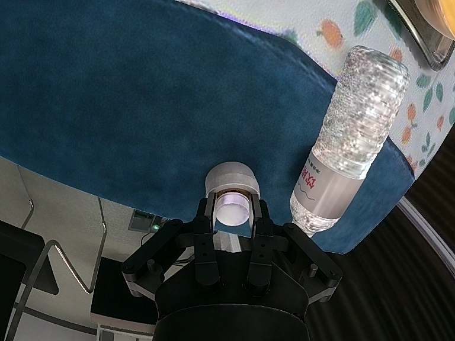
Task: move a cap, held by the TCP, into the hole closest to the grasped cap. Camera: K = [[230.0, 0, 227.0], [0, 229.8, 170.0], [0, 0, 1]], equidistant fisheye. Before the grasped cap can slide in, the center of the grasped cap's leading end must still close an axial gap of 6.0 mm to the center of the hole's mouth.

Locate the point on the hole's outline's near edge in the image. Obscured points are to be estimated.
(232,190)
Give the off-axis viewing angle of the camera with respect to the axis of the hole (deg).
57°
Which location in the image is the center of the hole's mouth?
(233,200)
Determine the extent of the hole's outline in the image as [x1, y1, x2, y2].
[215, 190, 250, 209]
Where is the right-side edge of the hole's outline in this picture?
(250,199)
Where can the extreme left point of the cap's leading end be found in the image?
(215,204)
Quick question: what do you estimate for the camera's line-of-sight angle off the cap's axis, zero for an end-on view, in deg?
44°
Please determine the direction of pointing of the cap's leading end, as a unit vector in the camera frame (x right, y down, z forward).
[0.04, -0.57, 0.82]
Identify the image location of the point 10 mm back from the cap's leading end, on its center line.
(232,212)
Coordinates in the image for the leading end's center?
(232,204)
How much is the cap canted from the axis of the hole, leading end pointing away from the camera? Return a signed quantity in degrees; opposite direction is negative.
15
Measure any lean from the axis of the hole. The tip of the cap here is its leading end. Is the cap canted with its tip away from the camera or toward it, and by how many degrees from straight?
Tip away from the camera, 15°
